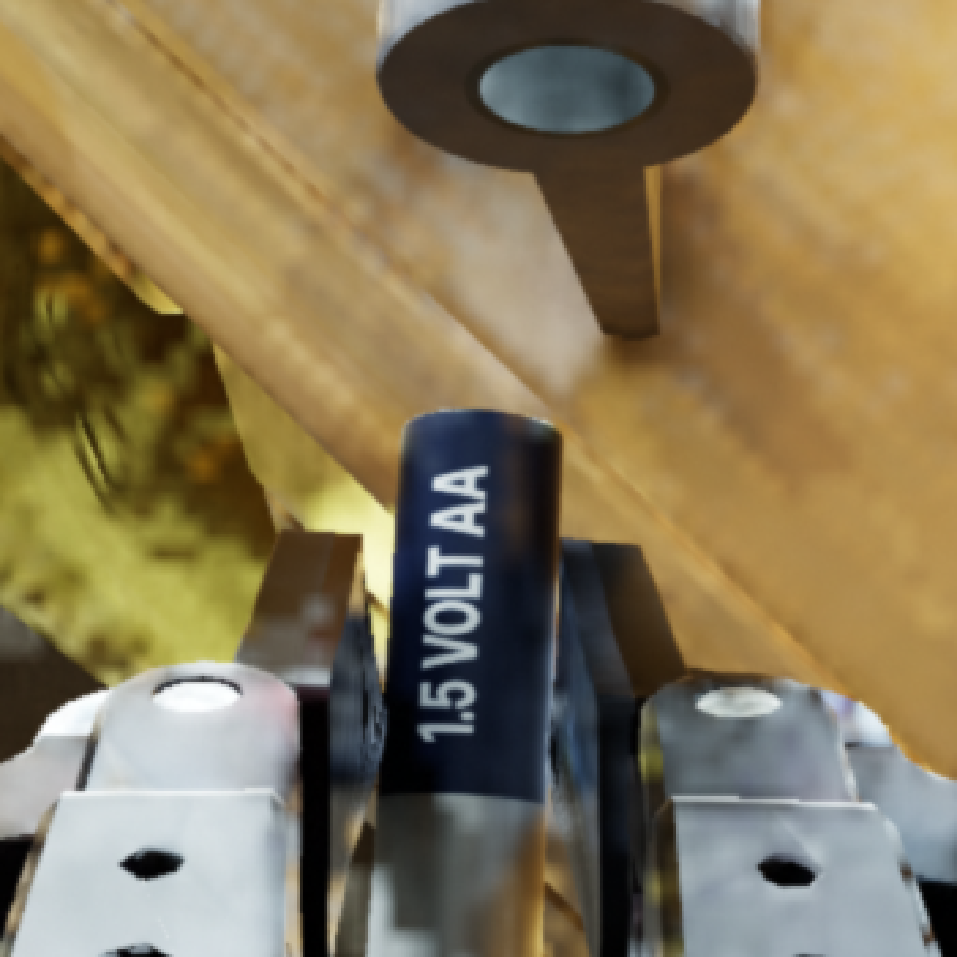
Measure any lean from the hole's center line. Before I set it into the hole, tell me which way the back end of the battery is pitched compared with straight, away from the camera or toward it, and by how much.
Away from the camera by 3°

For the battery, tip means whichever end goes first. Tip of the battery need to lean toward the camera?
No

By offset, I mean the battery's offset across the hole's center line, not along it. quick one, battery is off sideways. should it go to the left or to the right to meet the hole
to the right

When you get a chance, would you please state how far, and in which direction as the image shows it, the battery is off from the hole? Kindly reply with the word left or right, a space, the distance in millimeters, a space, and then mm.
left 6.6 mm

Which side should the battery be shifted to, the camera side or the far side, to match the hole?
The camera side, 5.5 mm.

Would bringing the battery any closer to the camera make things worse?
No
